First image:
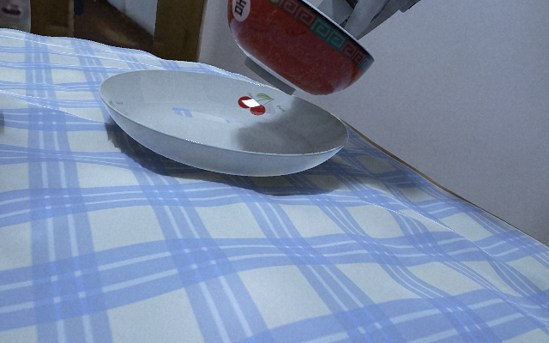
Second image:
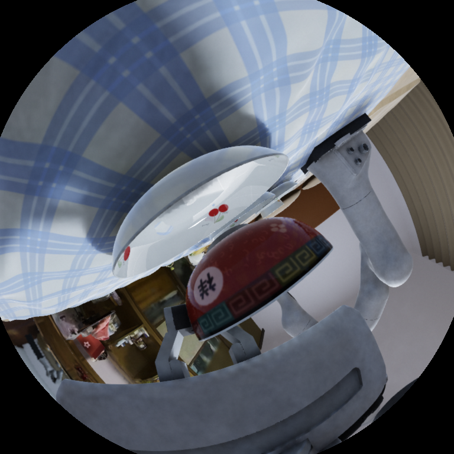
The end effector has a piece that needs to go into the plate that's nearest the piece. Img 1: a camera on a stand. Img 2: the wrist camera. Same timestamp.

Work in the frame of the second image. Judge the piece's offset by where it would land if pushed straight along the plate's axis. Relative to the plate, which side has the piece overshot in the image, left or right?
Right
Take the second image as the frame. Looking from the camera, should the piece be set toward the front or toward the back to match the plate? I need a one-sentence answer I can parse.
It should be set toward the back.
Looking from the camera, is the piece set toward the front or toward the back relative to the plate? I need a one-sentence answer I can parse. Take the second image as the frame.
It is set toward the front.
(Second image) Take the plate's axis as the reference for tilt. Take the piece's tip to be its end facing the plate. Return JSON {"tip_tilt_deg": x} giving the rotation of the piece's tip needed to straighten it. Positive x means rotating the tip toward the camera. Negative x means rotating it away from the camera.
{"tip_tilt_deg": 22}
